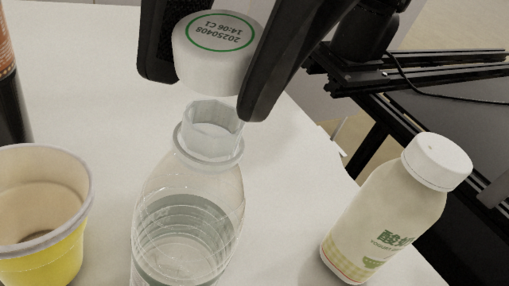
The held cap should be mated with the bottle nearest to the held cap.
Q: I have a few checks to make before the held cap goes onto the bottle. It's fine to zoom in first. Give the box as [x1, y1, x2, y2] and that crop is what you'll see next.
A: [150, 30, 330, 210]
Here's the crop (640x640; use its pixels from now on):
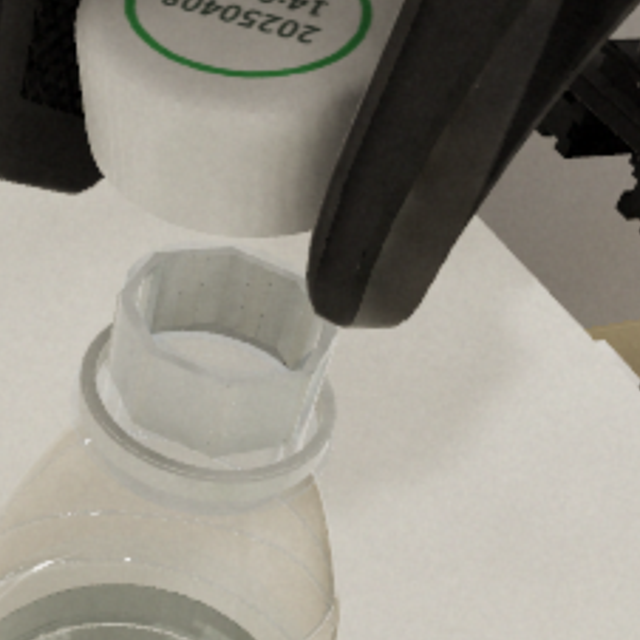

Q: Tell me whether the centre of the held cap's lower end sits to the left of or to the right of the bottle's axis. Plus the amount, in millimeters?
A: left, 2 mm

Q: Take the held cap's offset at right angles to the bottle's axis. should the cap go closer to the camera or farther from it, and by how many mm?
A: farther from the camera, 2 mm

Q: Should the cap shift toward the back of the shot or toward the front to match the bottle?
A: Toward the back
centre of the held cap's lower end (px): (249, 133)

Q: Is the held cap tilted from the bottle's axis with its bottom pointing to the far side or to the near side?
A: far side

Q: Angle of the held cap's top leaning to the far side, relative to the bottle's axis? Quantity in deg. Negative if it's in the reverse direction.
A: -9
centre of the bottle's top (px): (231, 306)
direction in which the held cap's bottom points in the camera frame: [-0.09, 0.63, 0.77]
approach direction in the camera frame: [-0.27, 0.71, 0.65]
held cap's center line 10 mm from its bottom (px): (249, 45)
